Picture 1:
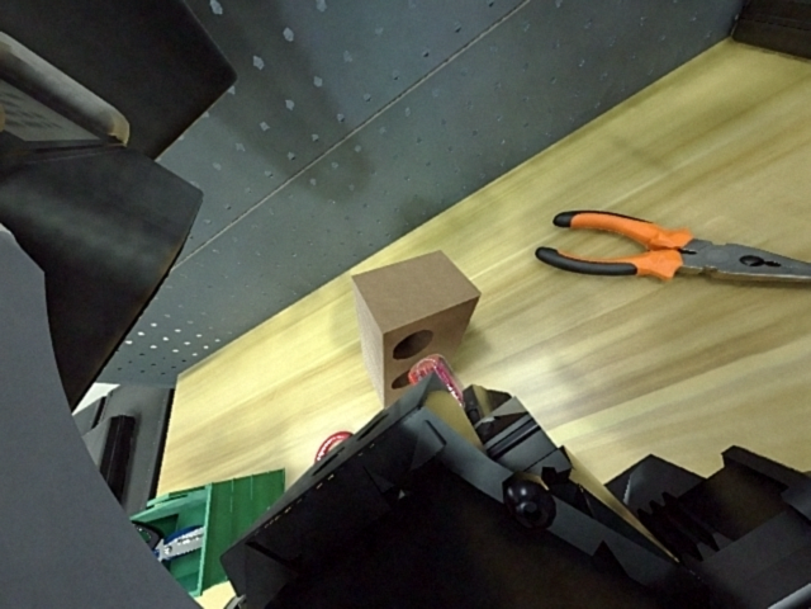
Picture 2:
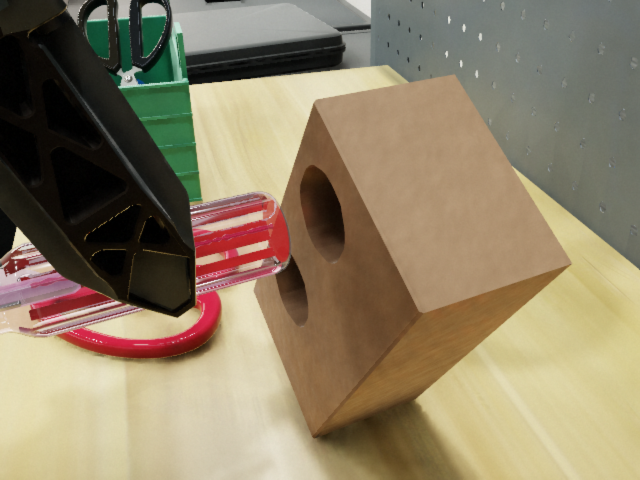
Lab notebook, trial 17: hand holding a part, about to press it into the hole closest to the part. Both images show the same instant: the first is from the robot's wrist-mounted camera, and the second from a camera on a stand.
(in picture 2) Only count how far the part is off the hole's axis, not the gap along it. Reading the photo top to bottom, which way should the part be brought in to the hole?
Toward the top
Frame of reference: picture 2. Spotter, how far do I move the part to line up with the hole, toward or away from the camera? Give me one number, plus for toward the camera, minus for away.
+1.5 mm
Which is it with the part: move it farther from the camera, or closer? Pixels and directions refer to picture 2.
Move it closer to the camera, 1.5 mm.
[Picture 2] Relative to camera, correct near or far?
Near
